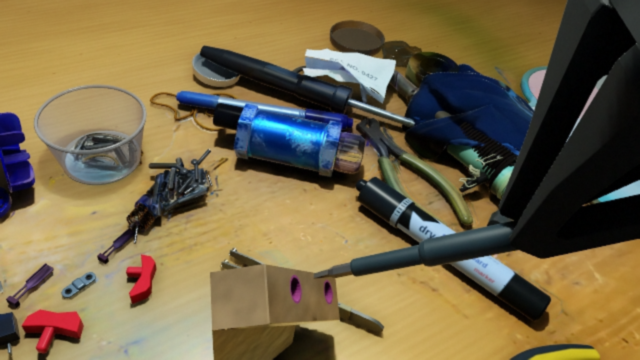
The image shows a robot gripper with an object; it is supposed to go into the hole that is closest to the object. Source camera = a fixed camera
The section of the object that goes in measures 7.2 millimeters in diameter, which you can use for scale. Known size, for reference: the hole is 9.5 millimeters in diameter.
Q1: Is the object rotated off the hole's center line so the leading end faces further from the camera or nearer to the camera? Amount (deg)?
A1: 3 deg further
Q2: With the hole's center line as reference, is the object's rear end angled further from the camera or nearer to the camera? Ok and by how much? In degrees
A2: 3 deg nearer
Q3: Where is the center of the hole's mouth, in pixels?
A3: (295, 289)
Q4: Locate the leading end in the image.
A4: (314, 276)
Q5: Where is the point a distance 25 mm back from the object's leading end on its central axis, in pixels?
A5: (370, 264)
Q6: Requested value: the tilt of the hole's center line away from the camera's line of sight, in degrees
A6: 66
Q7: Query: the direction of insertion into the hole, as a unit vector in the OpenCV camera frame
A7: [-0.92, 0.19, 0.33]
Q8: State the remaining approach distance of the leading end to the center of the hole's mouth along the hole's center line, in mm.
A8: 7 mm
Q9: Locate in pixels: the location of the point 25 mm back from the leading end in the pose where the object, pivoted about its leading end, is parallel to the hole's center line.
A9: (372, 267)
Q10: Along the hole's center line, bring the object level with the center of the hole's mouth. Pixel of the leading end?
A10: (297, 278)
